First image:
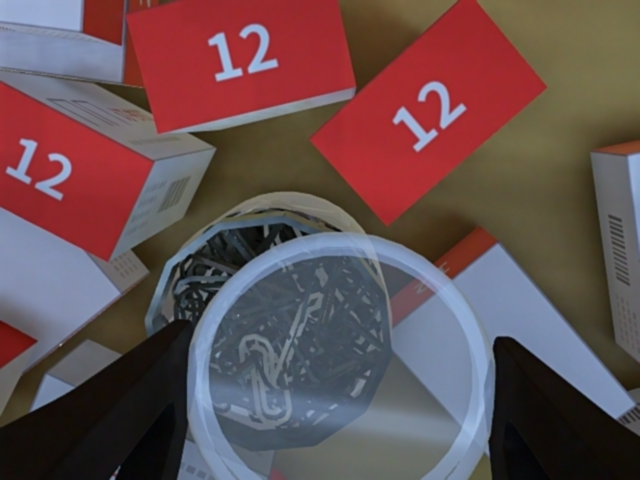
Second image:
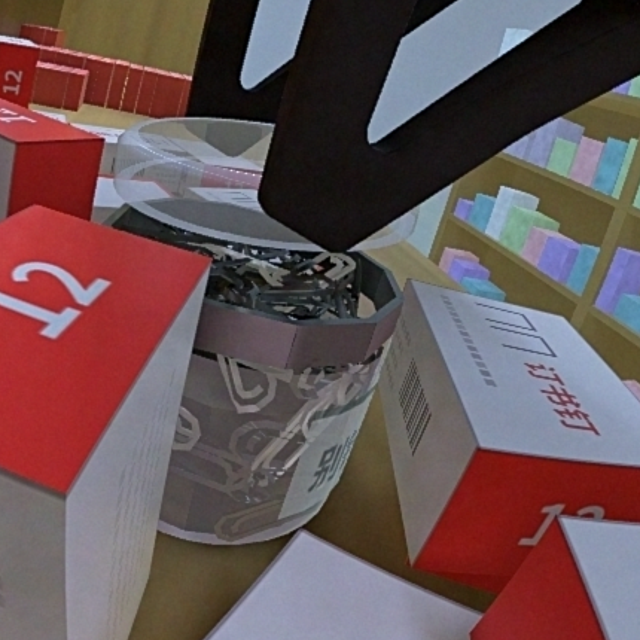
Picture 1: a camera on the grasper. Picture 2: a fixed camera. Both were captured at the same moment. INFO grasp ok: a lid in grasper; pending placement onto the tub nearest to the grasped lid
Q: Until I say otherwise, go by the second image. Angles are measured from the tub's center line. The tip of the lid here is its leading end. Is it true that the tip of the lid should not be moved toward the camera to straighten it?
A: No
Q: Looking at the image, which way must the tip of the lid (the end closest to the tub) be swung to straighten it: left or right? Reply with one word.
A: left
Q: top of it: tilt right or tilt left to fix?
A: right
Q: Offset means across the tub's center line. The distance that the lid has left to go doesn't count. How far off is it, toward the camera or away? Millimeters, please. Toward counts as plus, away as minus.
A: -15.3 mm
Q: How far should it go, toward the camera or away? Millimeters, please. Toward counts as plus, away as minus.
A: +15.3 mm
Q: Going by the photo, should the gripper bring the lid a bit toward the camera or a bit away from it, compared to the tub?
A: A bit toward the camera, 15.3 mm.
